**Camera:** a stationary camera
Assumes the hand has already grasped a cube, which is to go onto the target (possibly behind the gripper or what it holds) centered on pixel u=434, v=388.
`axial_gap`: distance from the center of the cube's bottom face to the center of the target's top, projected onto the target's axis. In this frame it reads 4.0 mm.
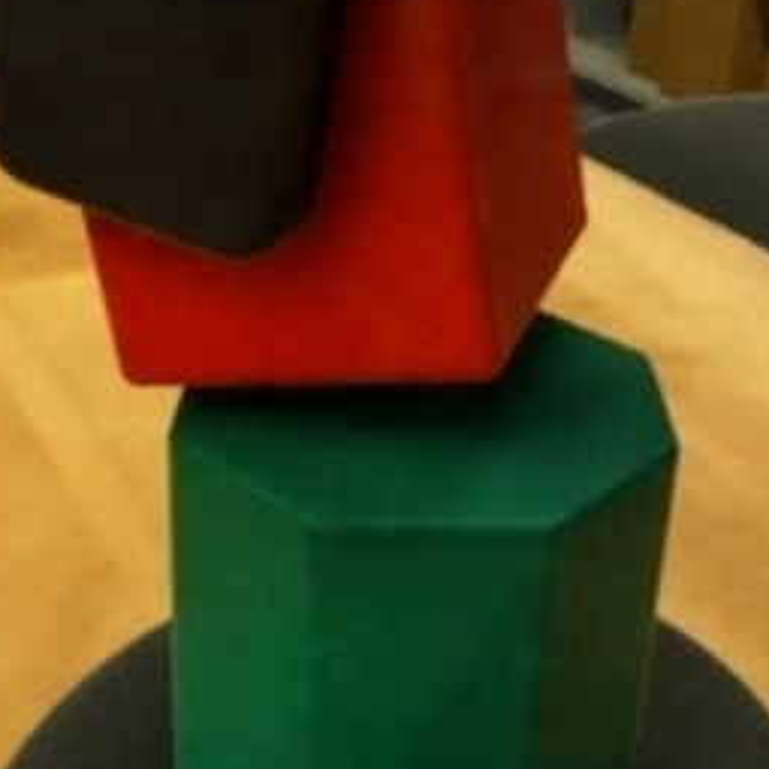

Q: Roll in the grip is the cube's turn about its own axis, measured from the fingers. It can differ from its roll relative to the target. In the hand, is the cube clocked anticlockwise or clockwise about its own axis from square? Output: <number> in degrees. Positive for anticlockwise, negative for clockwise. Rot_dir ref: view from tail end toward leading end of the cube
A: 7

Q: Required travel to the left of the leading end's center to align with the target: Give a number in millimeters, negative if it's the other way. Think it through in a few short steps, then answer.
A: Leading end at (382, 302), target at (434, 388)
Gap along the axis ≈ 4.0 mm
Pushed straight on, it lands at (380, 346)
Its miss has a component of 55.6 px to the left
Scale that way ≈ 12.63 px/mm
Offset = 55.6 / 12.63 = 4.4 mm
So: -4.4

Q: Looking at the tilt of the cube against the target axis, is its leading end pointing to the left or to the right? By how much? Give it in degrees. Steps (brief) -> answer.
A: Leading end at (382, 302)
10 mm back along its center line: (362, 183)
If it were straight, that would be at (387, 186)
The difference has a component of 25.5 px to the left
At about 12.98 px/mm, that's 25.5 / 12.98 = 2.0 mm
Its tail end leans asin(2.0 / 10) = 12° that way, so its leading end points to the right
So: 12° right

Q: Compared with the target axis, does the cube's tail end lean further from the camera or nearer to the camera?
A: Further

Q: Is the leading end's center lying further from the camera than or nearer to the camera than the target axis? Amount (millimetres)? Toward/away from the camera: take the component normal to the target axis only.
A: 7.0 mm further

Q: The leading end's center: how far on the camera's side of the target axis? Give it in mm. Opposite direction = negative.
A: -7.0
